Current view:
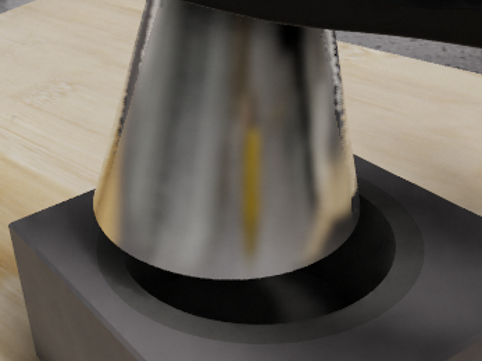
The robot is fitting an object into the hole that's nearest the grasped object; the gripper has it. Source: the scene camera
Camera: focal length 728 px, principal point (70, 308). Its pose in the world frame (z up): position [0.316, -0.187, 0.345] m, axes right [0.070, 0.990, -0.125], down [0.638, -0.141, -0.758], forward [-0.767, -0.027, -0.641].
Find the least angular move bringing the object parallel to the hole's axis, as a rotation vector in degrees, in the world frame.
[2, -2, 0]

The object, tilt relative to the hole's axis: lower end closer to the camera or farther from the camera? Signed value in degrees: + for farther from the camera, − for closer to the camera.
+1

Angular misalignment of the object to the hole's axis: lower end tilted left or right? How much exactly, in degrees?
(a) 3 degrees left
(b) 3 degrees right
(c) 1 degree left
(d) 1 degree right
a

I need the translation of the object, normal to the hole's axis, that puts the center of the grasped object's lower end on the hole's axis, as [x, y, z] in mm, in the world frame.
[3.4, 4.1, 0.0]

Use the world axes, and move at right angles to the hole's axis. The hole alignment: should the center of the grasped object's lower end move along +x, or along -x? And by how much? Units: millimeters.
+x, 3.4 mm

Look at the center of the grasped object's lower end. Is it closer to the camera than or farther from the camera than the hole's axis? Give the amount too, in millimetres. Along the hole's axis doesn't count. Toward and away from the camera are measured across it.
farther, 2.2 mm

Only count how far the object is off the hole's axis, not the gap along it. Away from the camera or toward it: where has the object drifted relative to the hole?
Away from it

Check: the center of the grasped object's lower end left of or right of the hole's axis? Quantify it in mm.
left, 4.9 mm
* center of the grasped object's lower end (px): (222, 197)
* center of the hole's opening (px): (252, 236)
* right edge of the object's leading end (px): (359, 201)
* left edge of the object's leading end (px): (94, 193)
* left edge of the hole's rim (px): (121, 235)
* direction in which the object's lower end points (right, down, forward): [0.08, 0.74, 0.67]
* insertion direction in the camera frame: [0.12, 0.76, 0.64]

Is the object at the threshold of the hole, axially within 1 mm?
no
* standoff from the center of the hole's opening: 5.9 mm
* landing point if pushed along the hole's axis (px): (222, 228)
